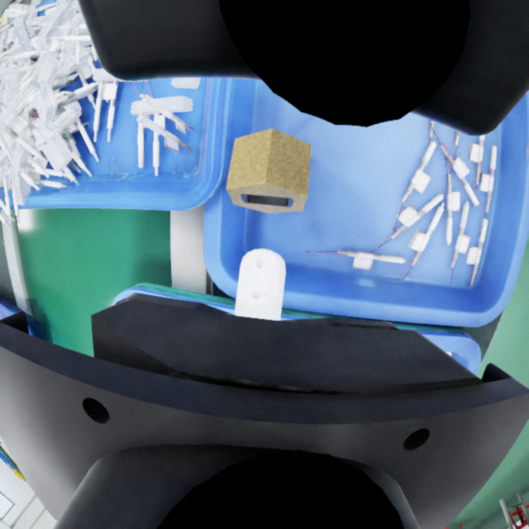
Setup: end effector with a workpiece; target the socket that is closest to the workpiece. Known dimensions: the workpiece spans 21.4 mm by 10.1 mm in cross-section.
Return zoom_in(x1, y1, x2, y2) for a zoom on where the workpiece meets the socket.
zoom_in(140, 140, 370, 370)
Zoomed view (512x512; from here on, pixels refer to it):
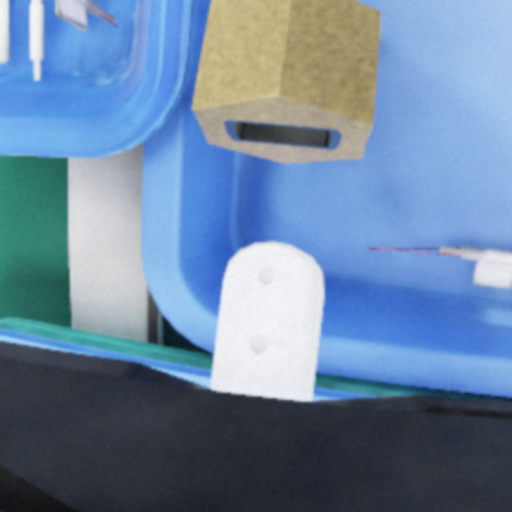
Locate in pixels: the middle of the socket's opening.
(283,135)
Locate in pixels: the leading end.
(279,244)
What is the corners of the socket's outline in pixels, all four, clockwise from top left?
(232,121), (332,131), (330,148), (237,139)
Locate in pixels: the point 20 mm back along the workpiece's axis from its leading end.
(268,336)
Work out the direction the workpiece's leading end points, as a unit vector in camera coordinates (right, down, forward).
[0.11, -0.99, 0.10]
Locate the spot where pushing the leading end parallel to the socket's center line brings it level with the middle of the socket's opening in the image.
(292,124)
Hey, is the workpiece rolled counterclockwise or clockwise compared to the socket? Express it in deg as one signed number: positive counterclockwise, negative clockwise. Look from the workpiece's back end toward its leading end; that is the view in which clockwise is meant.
18
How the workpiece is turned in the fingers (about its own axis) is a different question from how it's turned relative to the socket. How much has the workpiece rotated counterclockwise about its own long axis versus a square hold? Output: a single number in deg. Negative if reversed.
23
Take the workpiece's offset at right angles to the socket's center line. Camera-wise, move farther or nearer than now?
Farther
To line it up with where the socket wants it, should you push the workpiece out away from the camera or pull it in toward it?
Push out
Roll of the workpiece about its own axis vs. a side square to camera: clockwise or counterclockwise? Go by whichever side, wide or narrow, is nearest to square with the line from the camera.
Counterclockwise
